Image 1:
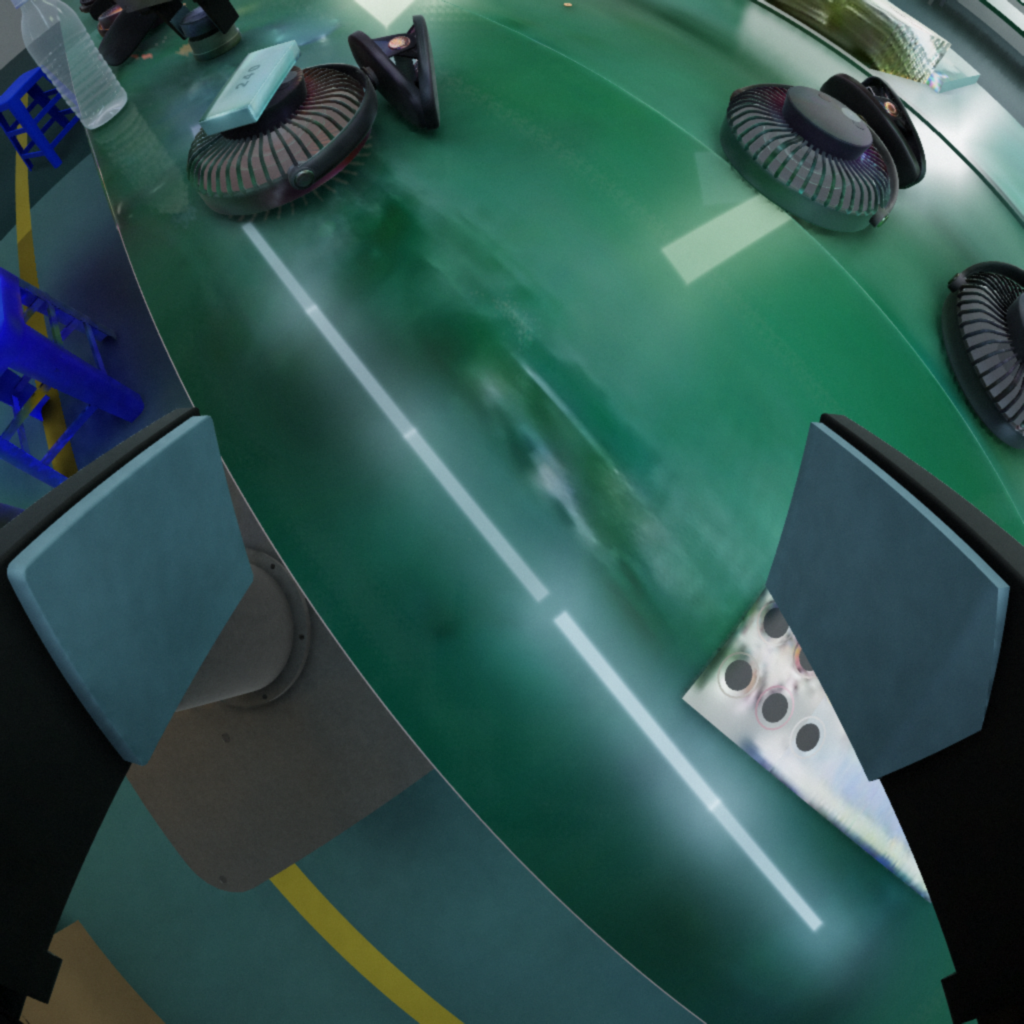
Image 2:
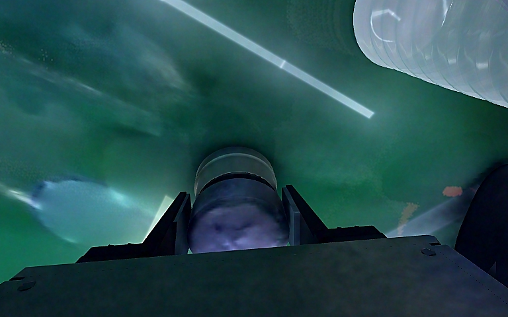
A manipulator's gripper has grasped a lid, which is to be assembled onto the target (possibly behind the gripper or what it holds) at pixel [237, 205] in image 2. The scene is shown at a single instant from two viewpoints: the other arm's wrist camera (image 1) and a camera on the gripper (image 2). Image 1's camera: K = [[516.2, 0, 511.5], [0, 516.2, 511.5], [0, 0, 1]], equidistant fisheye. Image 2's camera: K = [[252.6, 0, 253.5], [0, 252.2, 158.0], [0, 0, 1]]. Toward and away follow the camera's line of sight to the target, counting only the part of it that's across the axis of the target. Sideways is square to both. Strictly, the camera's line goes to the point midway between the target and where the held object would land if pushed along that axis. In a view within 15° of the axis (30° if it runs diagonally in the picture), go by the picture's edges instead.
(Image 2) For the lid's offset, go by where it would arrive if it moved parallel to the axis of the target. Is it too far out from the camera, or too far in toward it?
Too far out from the camera, 3 mm.

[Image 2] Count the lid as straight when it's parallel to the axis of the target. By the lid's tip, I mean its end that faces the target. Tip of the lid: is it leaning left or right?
Right.

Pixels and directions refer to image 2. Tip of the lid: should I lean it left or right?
Left.

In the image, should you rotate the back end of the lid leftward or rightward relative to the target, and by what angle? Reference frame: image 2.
Rightward, 2°
